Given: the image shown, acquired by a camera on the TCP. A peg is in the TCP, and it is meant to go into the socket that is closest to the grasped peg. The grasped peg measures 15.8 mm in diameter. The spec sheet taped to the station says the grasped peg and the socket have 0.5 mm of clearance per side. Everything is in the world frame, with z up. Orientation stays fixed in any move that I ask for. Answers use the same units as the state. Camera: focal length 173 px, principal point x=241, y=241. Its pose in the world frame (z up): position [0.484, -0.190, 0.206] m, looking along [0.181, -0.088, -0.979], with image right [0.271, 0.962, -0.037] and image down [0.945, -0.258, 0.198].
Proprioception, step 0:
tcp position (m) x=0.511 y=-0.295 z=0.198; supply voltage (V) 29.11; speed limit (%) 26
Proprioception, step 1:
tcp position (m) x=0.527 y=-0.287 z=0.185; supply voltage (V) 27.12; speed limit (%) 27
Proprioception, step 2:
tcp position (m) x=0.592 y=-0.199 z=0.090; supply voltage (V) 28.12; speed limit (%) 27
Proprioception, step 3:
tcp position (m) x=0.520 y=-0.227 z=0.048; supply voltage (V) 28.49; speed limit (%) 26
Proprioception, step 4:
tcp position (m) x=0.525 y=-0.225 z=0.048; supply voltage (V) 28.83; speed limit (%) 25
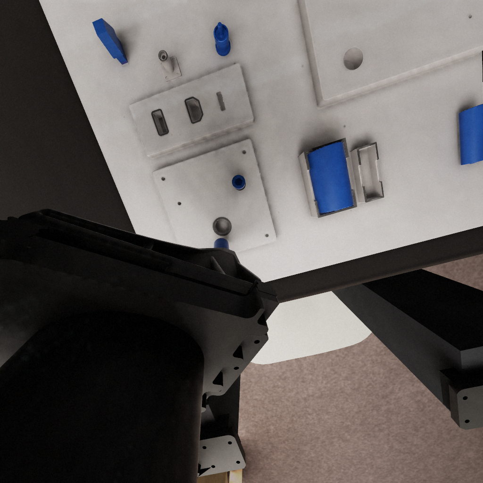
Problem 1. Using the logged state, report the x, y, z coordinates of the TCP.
x=0.525 y=-0.225 z=0.048
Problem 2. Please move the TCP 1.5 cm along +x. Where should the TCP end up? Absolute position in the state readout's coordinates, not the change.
x=0.540 y=-0.225 z=0.048
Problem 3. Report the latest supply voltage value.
28.83 V
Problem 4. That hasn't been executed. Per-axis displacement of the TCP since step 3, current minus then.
x=0.005 y=0.002 z=0.000
